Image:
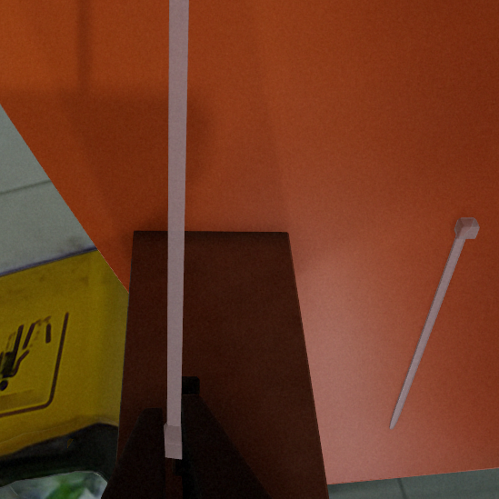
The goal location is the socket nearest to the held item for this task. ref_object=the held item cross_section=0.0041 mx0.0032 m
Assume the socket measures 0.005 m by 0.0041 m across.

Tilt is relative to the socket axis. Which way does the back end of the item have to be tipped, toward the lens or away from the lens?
Toward the lens

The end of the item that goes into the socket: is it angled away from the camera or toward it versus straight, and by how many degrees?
Toward the camera, 12°

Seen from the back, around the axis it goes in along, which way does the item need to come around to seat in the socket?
Counterclockwise

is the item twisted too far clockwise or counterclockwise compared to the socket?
clockwise

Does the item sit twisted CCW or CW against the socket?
It sits twisted 6° CW.

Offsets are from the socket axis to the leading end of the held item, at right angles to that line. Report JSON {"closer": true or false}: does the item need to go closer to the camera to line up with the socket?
{"closer": false}

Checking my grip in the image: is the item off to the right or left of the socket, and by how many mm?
Left, 2.3 mm

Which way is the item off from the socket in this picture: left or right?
left

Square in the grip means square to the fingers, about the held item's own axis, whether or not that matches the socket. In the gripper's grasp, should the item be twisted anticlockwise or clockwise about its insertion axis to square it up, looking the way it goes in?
Anticlockwise

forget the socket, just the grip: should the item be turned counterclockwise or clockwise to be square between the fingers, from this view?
counterclockwise

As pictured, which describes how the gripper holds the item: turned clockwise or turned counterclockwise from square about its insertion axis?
It's held turned clockwise from square.
